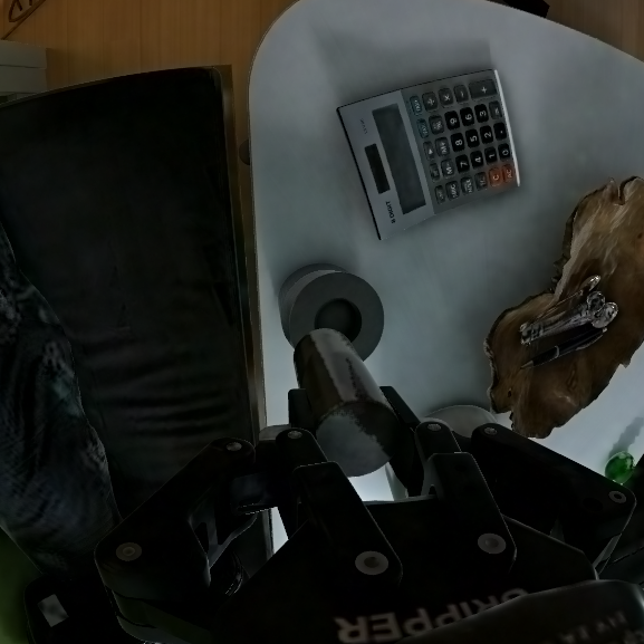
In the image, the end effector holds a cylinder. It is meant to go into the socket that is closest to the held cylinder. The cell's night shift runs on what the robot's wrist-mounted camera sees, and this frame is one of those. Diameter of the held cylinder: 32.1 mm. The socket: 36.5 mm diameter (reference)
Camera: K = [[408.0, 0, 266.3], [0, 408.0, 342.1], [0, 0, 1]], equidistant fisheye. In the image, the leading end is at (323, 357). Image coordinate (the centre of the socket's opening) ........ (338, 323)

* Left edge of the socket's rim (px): (314, 323)
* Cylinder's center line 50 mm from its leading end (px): (340, 400)
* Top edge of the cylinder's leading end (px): (325, 327)
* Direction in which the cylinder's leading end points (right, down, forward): [-0.01, -0.32, 0.95]
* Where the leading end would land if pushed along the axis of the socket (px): (293, 328)

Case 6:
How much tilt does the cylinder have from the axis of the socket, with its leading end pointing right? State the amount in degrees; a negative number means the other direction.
7

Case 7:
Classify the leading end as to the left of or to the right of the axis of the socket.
Left

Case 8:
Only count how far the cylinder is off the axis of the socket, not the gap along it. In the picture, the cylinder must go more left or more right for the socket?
More right

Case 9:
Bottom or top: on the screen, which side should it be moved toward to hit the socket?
top

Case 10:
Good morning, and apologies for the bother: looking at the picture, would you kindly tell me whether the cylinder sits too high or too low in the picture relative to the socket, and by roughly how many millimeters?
Too low, by 3 mm

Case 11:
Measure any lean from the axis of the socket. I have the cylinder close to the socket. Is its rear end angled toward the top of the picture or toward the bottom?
Bottom
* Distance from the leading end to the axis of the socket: 34 mm
